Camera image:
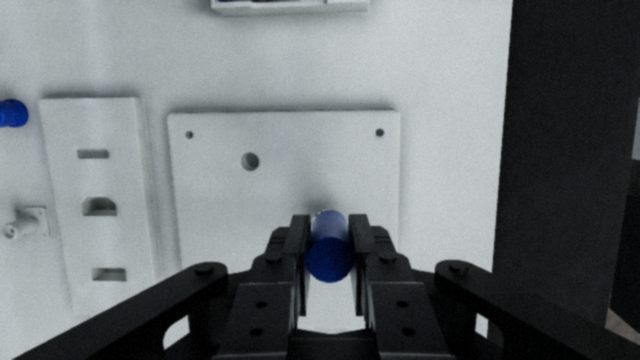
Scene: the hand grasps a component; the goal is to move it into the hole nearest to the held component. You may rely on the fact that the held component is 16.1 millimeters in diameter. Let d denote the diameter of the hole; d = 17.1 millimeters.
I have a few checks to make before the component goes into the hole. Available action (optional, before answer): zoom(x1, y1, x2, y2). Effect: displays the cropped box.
zoom(280, 190, 410, 320)
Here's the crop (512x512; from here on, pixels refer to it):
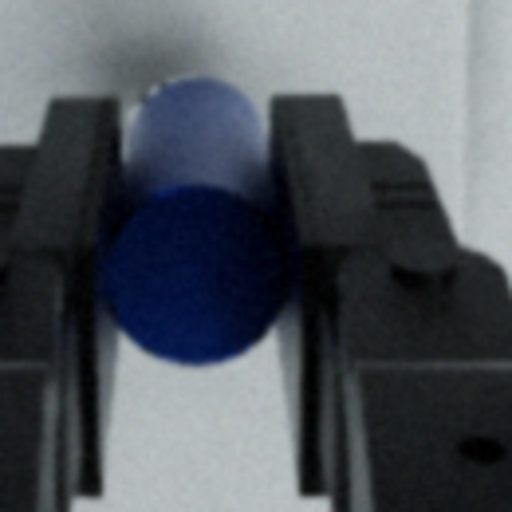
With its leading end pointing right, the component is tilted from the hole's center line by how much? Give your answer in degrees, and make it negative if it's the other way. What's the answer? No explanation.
-2
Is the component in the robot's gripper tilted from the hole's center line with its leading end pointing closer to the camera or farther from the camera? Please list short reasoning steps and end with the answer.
Leading end at (197, 144)
30 mm back along its center line: (196, 215)
If it were straight, that would be at (177, 242)
The difference has a component of 30.2 px closer to the camera
At about 9.57 px/mm, that's 30.2 / 9.57 = 3.2 mm
Its tail end leans asin(3.2 / 30) = 6° that way, so its leading end points farther from the camera
Answer: Farther
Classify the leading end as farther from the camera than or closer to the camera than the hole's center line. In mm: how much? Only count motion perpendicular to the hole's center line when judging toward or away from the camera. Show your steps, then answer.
Leading end at (197, 144), hole at (194, 144)
Gap along the axis ≈ 10.1 mm
Pushed straight in, it lands at (203, 117)
Its miss has a component of 27.8 px closer to the camera
Scale that way ≈ 7.71 px/mm
Offset = 27.8 / 7.71 = 3.6 mm
Answer: Closer, 3.6 mm
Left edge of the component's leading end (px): (130, 130)
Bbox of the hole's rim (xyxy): [125, 77, 263, 210]
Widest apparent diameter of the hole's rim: 139 px
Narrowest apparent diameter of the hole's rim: 131 px
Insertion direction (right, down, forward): [0.09, -0.21, 0.97]
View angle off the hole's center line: 19°
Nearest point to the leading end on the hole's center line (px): (188, 171)
